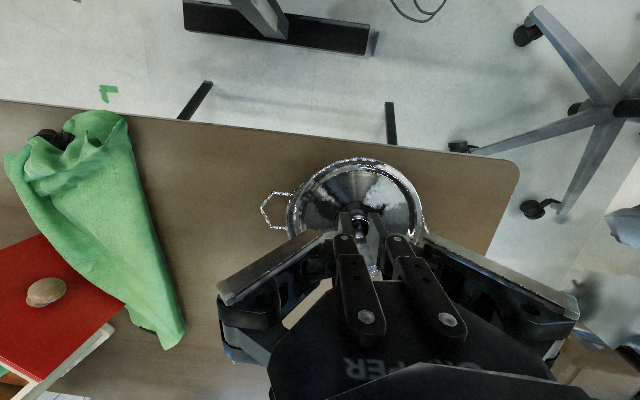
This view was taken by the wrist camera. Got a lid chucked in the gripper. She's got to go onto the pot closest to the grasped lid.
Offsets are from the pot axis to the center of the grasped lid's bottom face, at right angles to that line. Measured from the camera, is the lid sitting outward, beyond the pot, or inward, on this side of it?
Inward

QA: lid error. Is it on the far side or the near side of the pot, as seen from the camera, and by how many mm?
Near side, 6.7 mm

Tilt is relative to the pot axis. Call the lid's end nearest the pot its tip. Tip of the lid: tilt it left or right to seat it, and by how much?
Right by 2°

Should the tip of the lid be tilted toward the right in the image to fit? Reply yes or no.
yes

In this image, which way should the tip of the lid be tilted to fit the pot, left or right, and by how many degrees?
Right, 2 degrees

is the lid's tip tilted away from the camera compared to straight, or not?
yes

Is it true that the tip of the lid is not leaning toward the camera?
Yes

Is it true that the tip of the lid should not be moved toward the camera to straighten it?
No

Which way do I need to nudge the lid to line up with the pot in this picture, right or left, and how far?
Left, 10.3 mm

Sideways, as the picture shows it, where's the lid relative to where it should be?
Too far right

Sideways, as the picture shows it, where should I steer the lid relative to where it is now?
Further left
